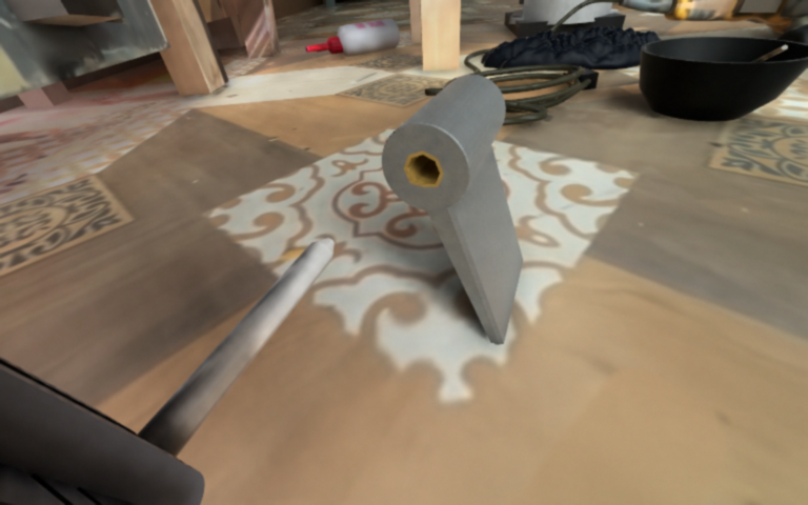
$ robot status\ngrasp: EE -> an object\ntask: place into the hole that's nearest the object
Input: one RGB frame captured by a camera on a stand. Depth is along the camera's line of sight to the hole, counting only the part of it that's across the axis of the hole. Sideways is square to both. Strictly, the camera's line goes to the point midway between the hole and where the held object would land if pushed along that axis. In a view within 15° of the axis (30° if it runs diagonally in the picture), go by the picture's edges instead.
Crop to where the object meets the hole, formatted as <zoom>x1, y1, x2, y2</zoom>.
<zoom>140, 70, 480, 410</zoom>
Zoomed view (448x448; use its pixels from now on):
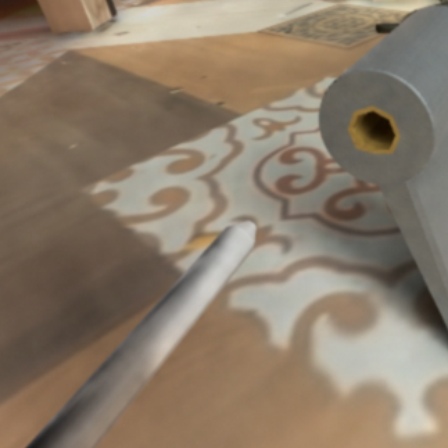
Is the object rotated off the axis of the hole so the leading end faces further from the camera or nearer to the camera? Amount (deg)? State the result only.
2° nearer
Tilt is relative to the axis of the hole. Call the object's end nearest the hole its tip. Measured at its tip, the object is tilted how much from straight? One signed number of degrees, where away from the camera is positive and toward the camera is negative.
-2°
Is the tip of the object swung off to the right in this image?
No.
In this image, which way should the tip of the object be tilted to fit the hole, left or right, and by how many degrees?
Right, 2 degrees
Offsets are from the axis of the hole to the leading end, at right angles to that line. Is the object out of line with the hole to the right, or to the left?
left
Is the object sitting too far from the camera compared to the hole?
Yes
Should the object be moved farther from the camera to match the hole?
No
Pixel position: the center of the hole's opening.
(373,132)
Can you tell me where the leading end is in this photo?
(250,225)
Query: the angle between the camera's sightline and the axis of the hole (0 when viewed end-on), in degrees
34
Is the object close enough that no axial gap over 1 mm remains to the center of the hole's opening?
No
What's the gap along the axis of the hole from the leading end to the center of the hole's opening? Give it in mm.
28.8 mm
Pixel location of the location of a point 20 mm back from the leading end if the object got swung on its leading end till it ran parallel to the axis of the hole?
(162,320)
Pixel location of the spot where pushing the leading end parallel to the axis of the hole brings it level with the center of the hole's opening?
(329,141)
